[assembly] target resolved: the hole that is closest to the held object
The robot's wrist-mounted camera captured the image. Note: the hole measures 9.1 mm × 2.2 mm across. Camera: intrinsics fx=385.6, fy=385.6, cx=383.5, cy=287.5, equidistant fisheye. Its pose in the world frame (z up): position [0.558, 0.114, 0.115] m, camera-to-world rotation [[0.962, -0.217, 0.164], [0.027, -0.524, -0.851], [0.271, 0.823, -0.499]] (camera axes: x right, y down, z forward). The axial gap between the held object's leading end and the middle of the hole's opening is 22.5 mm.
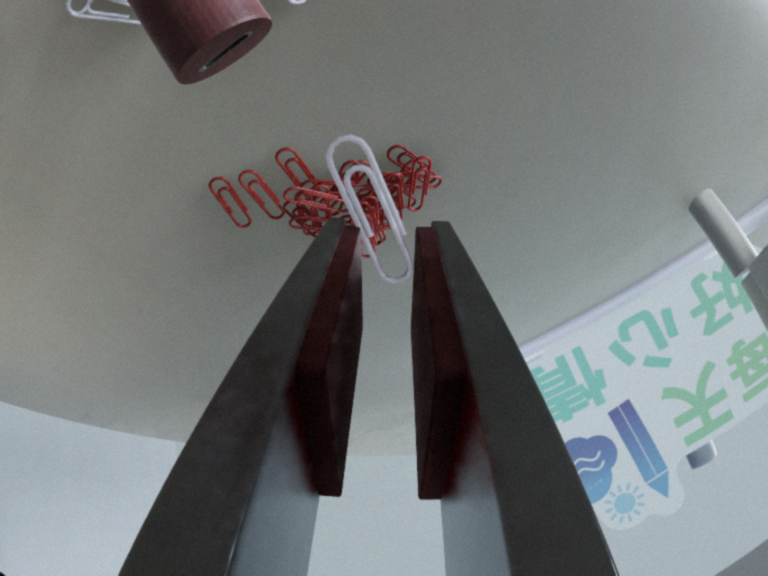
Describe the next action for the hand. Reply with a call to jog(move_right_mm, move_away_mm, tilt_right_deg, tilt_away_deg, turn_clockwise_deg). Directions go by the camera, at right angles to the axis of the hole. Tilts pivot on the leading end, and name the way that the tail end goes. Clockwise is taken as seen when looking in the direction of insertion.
jog(-8.0, -4.9, 7, -1, 0)
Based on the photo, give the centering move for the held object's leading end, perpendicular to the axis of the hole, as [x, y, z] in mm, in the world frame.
[-7.7, 0.1, 5.4]
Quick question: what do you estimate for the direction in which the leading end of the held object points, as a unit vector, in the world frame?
[-0.26, 0.78, -0.57]
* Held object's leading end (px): [339, 136]
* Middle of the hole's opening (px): [225, 51]
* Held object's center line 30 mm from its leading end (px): [404, 280]
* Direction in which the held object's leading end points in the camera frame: [-0.39, -0.82, -0.42]
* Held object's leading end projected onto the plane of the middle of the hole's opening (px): [271, 31]
